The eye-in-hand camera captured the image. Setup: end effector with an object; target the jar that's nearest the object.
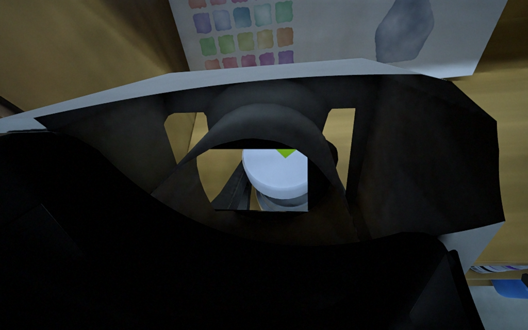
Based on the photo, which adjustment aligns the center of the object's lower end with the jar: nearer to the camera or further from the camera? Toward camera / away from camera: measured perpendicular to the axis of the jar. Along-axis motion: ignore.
Nearer

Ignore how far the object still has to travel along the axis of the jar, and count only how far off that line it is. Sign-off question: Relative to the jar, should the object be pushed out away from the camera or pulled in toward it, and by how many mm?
In toward the camera, 4.7 mm

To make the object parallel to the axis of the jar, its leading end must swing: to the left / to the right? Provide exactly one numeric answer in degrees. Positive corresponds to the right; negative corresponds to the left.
0
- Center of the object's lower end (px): (283, 163)
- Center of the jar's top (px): (288, 177)
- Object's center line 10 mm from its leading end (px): (283, 154)
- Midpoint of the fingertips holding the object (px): (284, 163)
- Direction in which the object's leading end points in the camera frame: [0.12, 0.48, 0.87]
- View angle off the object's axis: 29°
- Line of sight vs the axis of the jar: 27°
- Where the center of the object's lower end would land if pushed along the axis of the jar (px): (284, 171)
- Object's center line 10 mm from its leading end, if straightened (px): (283, 154)
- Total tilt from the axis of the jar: 2°
